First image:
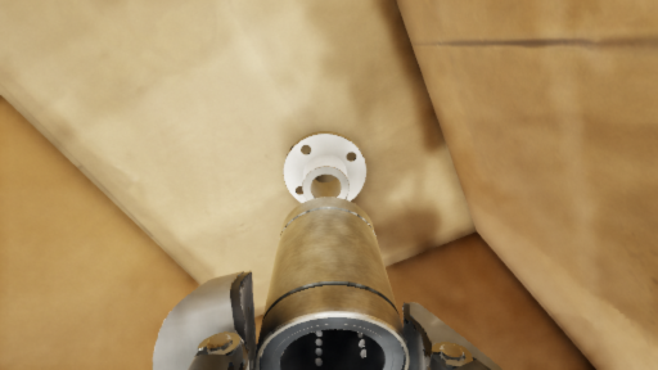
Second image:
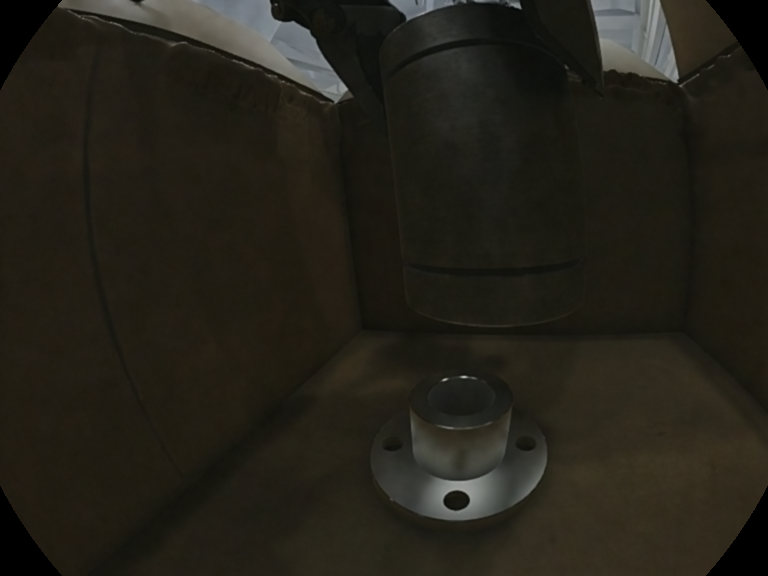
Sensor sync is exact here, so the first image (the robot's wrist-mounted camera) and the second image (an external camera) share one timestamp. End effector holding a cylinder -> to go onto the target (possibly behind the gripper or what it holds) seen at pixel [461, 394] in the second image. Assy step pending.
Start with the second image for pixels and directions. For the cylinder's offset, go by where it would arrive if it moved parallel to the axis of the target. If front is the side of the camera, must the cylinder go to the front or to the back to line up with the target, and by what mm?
To the front, 15.4 mm.

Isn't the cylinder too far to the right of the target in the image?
Yes

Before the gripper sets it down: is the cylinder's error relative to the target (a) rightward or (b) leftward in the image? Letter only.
a

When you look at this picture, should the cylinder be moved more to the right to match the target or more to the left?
left
